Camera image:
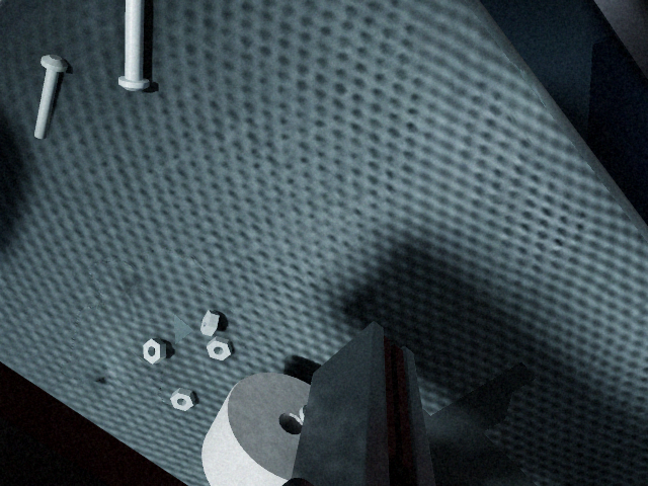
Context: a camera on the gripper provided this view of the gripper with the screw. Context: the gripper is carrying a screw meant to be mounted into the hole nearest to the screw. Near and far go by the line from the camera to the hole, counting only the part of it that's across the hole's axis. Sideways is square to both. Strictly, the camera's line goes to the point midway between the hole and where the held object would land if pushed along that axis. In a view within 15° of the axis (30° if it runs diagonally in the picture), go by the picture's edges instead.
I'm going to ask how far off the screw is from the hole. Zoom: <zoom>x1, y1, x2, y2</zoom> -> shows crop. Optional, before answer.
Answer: <zoom>230, 376, 340, 486</zoom>
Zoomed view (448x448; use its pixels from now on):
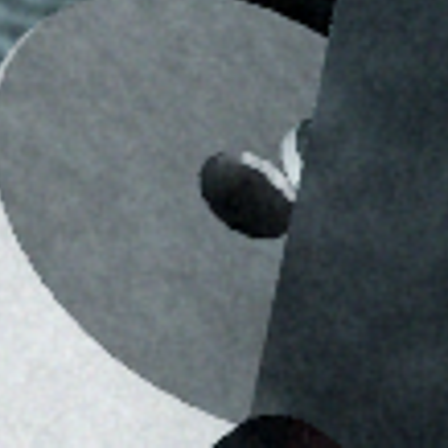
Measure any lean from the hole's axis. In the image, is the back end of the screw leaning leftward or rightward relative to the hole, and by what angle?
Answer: Rightward, 16°
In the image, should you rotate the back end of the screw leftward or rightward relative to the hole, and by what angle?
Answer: Leftward, 16°
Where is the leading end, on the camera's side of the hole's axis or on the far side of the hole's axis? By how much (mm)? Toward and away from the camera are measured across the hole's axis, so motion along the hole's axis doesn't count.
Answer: camera's side, 4.0 mm
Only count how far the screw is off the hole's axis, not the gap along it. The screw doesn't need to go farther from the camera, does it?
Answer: Yes, it does.
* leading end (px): x=306, y=179
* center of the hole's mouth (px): x=249, y=194
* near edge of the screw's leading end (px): x=290, y=205
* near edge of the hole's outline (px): x=227, y=227
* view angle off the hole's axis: 48°
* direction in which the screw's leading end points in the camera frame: [-0.67, 0.63, 0.39]
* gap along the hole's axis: 7.6 mm
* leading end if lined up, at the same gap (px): x=293, y=124
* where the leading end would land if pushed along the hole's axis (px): x=260, y=249
